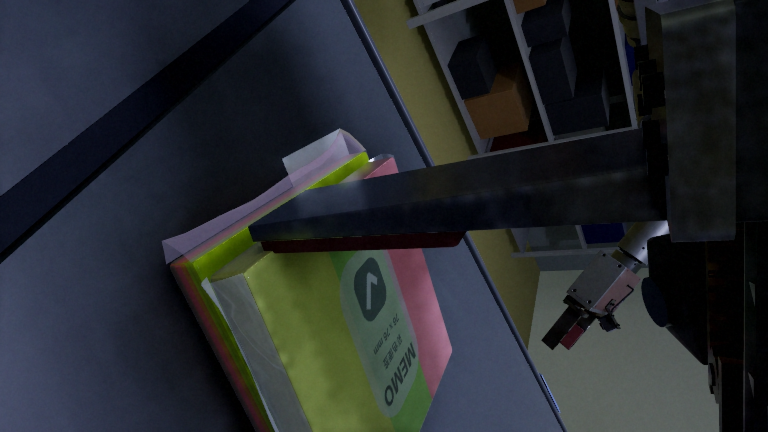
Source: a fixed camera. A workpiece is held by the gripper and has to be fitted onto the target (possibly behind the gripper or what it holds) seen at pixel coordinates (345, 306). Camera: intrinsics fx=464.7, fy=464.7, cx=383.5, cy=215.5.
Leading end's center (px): [354, 327]
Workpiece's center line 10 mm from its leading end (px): [384, 326]
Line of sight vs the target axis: 51 degrees
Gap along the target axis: 7 mm
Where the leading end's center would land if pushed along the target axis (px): [336, 326]
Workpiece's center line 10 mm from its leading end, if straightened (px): [382, 328]
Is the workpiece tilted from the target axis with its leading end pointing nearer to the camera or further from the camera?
Nearer
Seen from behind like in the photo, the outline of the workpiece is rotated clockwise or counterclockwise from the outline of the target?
clockwise
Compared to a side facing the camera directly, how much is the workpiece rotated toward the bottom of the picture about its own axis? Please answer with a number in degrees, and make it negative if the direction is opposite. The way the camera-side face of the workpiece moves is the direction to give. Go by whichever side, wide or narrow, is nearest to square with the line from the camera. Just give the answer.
+35
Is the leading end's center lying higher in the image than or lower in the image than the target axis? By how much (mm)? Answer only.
Lower, 6 mm
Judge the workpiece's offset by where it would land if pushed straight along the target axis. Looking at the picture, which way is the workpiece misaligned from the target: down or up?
Down
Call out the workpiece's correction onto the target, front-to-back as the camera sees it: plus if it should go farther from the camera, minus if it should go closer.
+4 mm
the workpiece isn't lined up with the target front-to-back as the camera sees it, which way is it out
forward, toward the camera
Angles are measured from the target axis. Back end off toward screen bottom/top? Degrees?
Toward screen top, 3°
